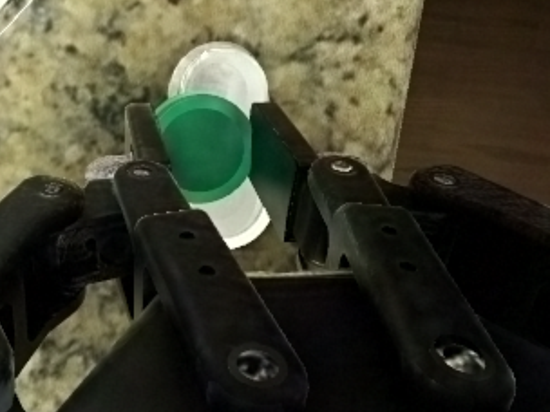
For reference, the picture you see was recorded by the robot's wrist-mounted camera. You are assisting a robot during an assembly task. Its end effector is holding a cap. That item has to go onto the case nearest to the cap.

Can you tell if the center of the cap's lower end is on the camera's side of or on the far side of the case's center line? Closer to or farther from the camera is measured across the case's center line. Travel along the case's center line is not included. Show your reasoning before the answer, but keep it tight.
Leading end at [194, 144], case at [226, 93]
Gap along the axis ≈ 9.3 mm
Pushed straight on, it lands at [185, 139]
Its miss has a component of 24.8 px towards the camera
Scale that way ≈ 3.17 px/mm
Offset = 24.8 / 3.17 = 7.8 mm
So: Camera's side
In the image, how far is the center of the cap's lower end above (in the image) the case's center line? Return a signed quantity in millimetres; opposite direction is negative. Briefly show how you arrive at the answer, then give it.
Leading end at [194, 144], case at [226, 93]
Gap along the axis ≈ 9.3 mm
Pushed straight on, it lands at [185, 139]
Its miss has a component of 55.9 px down in the image
Scale that way ≈ 3.33 px/mm
Offset = 55.9 / 3.33 = 16.8 mm
So: -16.8
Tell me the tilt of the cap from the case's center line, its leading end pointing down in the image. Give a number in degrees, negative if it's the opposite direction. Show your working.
Leading end at [194, 144]
10 mm back along its center line: [201, 151]
If it were straight, that would be at [205, 149]
The difference has a component of 3.5 px down in the image
At about 3.68 px/mm, that's 3.5 / 3.68 = 1.0 mm
Its tail end leans asin(1.0 / 10) = 6° that way, so its leading end points up in the image
So: -6
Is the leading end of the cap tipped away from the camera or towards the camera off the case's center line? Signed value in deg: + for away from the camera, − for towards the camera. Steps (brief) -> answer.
Leading end at [194, 144]
10 mm back along its center line: [201, 151]
If it were straight, that would be at [205, 149]
The difference has a component of 3.0 px towards the camera
At about 3.51 px/mm, that's 3.0 / 3.51 = 0.9 mm
Its tail end leans asin(0.9 / 10) = 5° that way, so its leading end points away from the camera
So: 5
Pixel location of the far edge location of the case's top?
[266, 105]
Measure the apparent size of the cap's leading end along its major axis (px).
108 px
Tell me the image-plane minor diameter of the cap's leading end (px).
103 px
